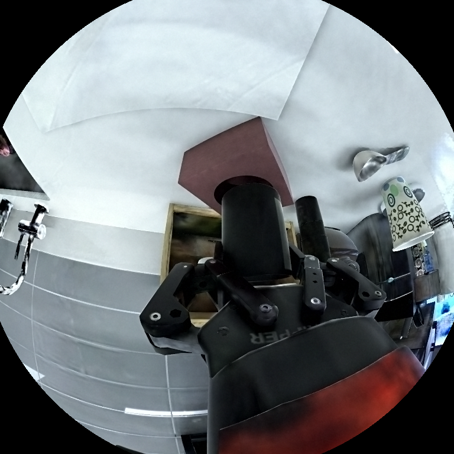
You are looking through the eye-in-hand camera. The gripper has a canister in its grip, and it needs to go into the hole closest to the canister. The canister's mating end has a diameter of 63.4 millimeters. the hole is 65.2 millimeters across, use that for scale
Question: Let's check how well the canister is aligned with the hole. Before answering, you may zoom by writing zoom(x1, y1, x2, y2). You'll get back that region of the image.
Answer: zoom(180, 140, 340, 300)
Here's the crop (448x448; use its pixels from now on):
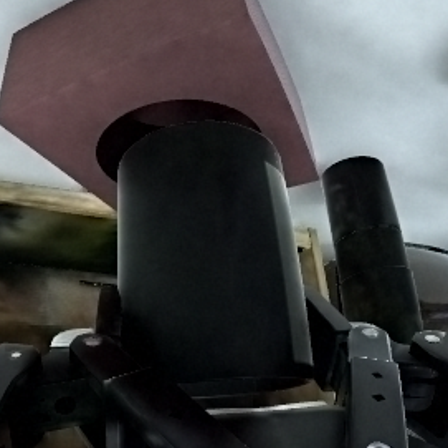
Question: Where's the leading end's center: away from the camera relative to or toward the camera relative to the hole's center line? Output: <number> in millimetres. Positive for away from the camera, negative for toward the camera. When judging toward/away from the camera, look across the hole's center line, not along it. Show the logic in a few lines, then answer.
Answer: Leading end at (199, 167), hole at (180, 155)
Gap along the axis ≈ 4.1 mm
Pushed straight in, it lands at (198, 158)
Its miss has a component of 4.8 px away from the camera
Scale that way ≈ 1.44 px/mm
Offset = 4.8 / 1.44 = 3.3 mm
=> 3.3
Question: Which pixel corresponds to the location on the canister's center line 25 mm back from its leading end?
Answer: (204, 226)
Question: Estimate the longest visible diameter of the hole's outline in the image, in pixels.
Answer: 169 px
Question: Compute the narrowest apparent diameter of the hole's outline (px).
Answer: 96 px
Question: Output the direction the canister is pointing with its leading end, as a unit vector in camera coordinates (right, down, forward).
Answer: [-0.02, -0.92, 0.39]
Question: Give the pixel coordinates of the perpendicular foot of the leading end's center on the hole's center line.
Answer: (181, 164)
